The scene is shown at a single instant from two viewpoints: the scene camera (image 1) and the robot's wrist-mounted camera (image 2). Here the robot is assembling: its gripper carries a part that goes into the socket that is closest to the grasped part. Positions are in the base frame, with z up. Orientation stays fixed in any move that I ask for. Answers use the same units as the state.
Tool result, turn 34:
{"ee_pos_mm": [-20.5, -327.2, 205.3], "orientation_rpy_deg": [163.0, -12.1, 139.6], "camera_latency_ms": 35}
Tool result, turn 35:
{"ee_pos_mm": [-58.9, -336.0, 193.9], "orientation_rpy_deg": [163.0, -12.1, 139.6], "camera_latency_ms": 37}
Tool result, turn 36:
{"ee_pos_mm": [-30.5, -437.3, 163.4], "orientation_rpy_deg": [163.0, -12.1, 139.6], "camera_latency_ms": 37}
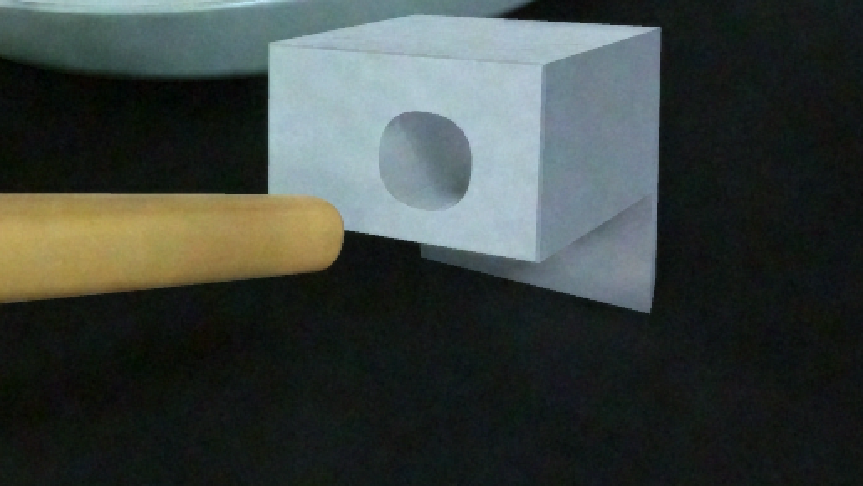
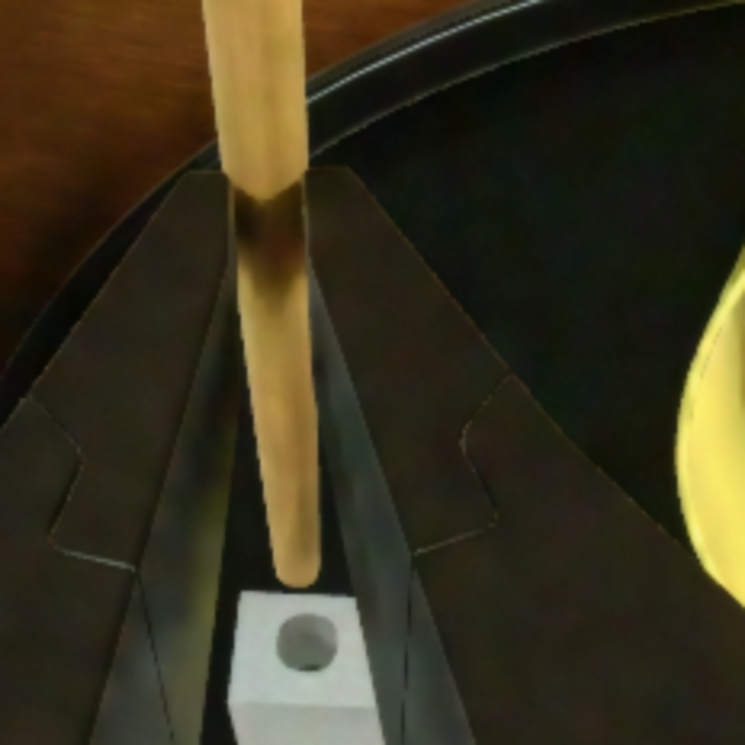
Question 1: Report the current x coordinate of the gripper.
-30.5
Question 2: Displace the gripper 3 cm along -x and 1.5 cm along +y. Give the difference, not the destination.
[-30.0, 15.0, 0.0]
